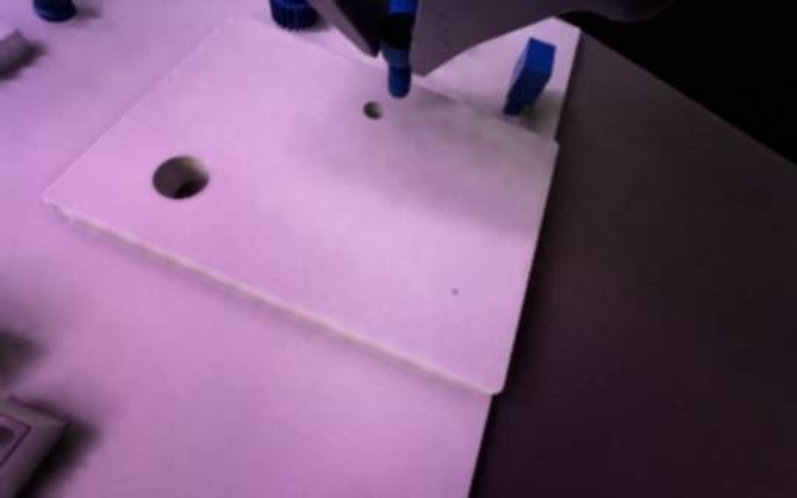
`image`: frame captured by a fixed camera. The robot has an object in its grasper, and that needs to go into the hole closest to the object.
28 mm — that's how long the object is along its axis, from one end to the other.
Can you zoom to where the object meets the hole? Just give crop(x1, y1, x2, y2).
crop(270, 0, 460, 190)
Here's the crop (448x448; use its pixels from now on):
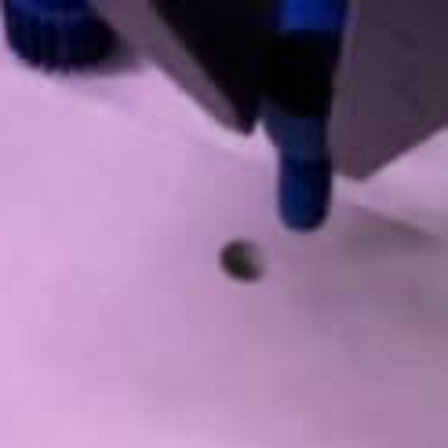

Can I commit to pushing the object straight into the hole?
No. Tilt the object's top 5° right and 16° farther from the camera, pivoting on its leading end. Move the object 7.8 mm left and 1.2 mm closer to the camera. Then push it straight in.

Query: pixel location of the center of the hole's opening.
(247, 260)

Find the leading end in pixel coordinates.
(303, 208)

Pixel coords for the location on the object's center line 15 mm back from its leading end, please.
(307, 143)

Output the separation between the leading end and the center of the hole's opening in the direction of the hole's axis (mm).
11.1

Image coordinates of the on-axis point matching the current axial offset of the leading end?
(253, 205)

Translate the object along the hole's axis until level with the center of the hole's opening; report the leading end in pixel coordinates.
(293, 263)

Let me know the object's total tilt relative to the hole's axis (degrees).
17
